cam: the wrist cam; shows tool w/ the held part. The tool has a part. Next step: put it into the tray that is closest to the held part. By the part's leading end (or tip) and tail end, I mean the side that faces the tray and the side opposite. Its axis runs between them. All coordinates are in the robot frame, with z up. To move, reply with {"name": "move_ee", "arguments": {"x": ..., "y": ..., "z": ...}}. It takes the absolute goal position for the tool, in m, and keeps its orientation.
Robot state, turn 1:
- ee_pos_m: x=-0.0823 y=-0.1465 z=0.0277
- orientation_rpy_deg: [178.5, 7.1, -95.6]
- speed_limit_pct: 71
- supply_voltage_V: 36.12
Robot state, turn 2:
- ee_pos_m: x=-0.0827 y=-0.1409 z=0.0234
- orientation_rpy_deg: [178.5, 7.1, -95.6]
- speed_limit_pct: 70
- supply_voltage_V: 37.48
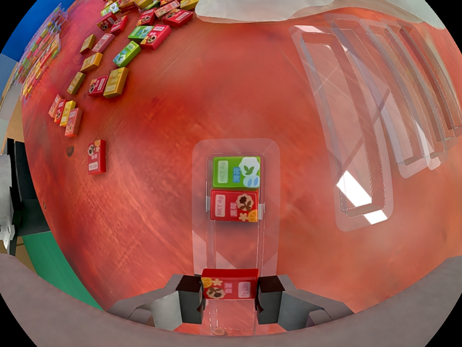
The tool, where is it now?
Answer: x=-0.0827 y=-0.1409 z=0.0234
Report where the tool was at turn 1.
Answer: x=-0.0823 y=-0.1465 z=0.0277
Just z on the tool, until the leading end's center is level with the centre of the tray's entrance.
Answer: {"name": "move_ee", "arguments": {"x": -0.0827, "y": -0.1409, "z": 0.0120}}
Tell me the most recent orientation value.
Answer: [178.5, 7.1, -95.6]
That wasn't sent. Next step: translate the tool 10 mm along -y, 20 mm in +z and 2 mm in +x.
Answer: {"name": "move_ee", "arguments": {"x": -0.0807, "y": -0.1509, "z": 0.0434}}
